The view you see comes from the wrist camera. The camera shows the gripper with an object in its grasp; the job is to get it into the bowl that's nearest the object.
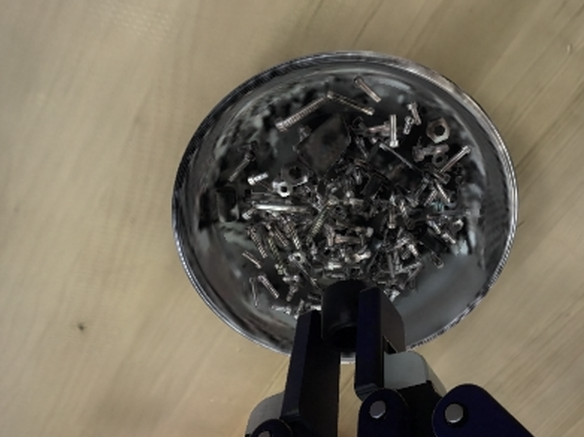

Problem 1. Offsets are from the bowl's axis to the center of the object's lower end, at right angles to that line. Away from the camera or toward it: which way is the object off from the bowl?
away

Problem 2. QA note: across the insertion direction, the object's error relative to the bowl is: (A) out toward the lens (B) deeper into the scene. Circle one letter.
B

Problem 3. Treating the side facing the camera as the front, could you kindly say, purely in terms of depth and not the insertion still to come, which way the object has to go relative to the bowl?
Toward the front

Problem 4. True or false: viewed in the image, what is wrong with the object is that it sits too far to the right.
False

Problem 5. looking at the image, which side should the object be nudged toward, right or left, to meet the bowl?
right

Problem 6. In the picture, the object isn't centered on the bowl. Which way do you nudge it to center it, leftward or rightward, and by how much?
Rightward, 1.0 mm

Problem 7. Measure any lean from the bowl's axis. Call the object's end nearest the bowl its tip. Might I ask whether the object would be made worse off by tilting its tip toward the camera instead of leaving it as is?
Yes
